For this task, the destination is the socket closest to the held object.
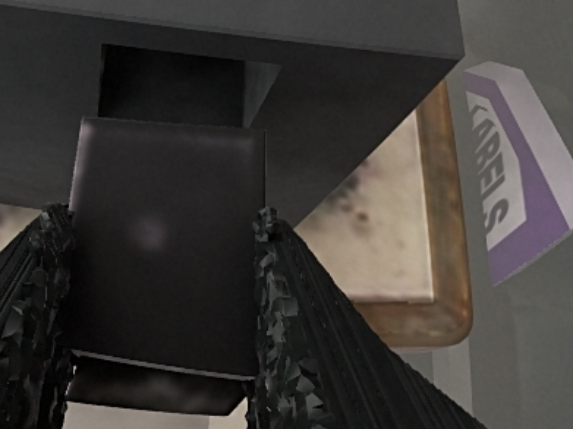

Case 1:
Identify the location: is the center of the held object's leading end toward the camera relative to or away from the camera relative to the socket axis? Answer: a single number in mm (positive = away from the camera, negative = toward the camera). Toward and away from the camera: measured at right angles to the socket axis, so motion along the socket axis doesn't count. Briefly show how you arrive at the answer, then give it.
Leading end at (175, 156), socket at (180, 96)
Gap along the axis ≈ 11.0 mm
Pushed straight in, it lands at (180, 90)
Its miss has a component of 5.3 px toward the camera
Scale that way ≈ 2.7 px/mm
Offset = 5.3 / 2.7 = 2.0 mm
So: -2.0
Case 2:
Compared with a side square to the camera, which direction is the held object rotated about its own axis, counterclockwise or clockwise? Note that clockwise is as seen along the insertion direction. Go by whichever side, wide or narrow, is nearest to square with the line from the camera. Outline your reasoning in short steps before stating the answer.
Across its leading end, its midline runs from (93, 149) to (257, 161)
Square to the camera, that would run from (93, 148) to (257, 163)
So it's rolled about 3° counterclockwise
So: counterclockwise
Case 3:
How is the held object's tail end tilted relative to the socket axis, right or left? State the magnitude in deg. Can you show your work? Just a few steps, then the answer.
Leading end at (175, 156)
30 mm back along its center line: (156, 356)
If it were straight, that would be at (159, 356)
The difference has a component of 2.5 px left
At about 7.38 px/mm, that's 2.5 / 7.38 = 0.3 mm
Its tail end leans asin(0.3 / 30) = 1° that way, so its leading end points right
So: left, 1°
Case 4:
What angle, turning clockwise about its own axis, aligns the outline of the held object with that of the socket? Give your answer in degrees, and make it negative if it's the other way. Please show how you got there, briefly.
Across its leading end, its midline runs from (93, 149) to (257, 161)
Matched to the socket, that would run from (93, 145) to (256, 165)
So it's rolled about 8° counterclockwise
So: 8
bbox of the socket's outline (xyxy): [96, 43, 283, 137]
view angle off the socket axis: 65°
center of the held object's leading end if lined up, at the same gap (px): (175, 160)
